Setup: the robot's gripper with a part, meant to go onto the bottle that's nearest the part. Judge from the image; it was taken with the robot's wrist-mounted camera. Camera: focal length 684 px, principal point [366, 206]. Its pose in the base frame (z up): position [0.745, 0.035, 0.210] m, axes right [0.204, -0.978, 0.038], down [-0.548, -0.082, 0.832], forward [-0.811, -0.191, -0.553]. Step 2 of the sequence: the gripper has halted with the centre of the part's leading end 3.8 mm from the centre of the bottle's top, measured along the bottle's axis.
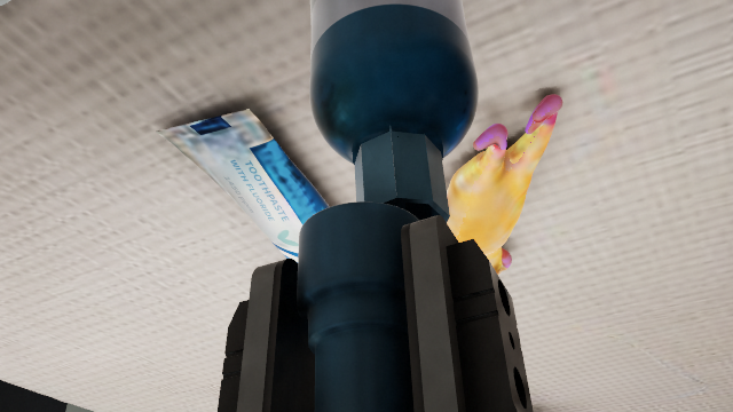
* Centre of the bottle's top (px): [403, 223]
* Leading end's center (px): [361, 233]
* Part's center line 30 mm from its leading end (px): [371, 379]
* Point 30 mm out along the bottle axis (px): [414, 363]
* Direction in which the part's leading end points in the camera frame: [-0.06, -0.83, 0.56]
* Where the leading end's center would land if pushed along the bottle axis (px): [361, 217]
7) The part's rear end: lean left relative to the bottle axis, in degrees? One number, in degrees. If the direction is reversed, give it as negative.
-1
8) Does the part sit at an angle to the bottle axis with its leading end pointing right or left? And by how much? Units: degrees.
Left, 1°
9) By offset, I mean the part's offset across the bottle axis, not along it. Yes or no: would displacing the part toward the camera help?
No
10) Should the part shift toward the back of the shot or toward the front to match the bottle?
Toward the back
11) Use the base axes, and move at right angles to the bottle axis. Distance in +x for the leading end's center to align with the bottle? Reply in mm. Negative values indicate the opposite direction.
-1.1
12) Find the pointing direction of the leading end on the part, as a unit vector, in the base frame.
[-0.01, 0.02, -1.00]
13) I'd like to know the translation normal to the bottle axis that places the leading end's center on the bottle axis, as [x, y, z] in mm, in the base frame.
[-1.1, -9.0, 0.0]
